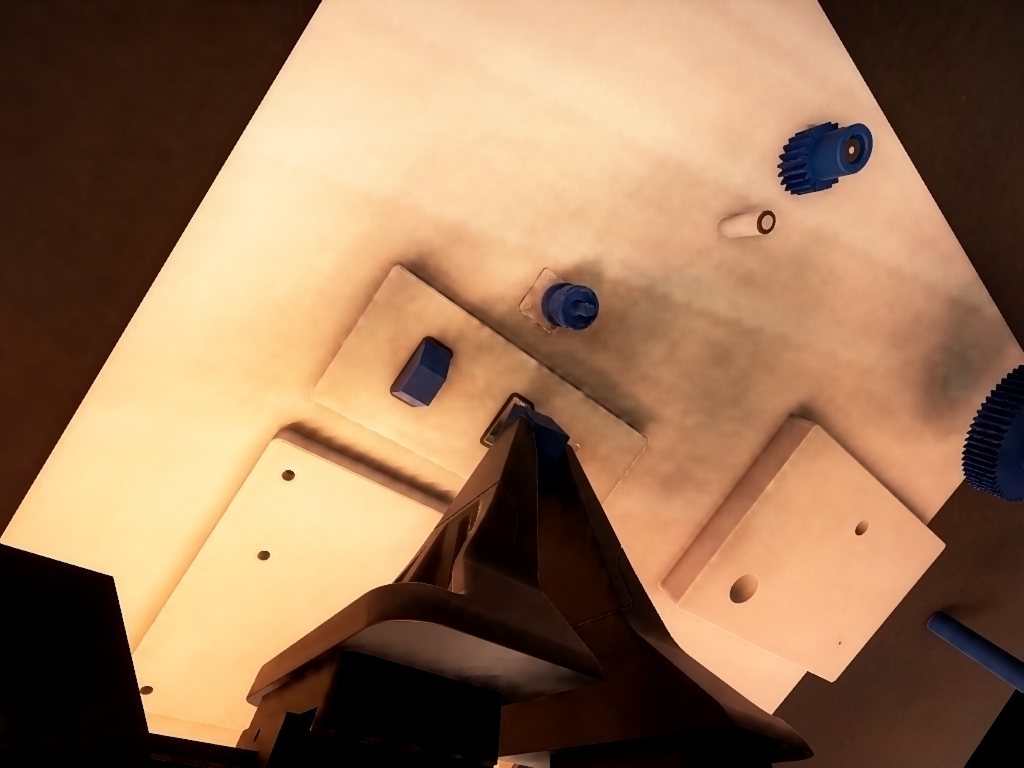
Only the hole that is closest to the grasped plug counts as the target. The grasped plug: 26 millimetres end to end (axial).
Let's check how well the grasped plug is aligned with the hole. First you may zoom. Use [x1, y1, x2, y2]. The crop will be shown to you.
[450, 370, 550, 470]
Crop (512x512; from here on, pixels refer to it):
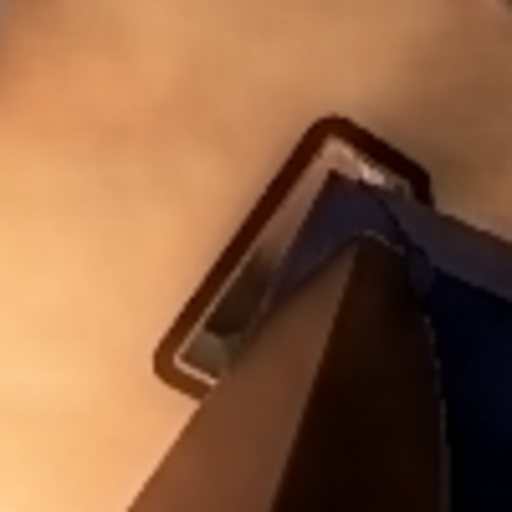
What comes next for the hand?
It's lined up and straight, so slide it straight in.
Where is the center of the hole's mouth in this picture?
(312, 286)
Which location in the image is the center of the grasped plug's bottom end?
(325, 296)
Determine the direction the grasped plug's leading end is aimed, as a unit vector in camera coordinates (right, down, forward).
[-0.25, -0.27, 0.93]
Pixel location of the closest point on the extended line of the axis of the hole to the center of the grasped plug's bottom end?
(326, 305)
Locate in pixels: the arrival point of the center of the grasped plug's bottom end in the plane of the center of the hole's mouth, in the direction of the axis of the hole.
(311, 276)
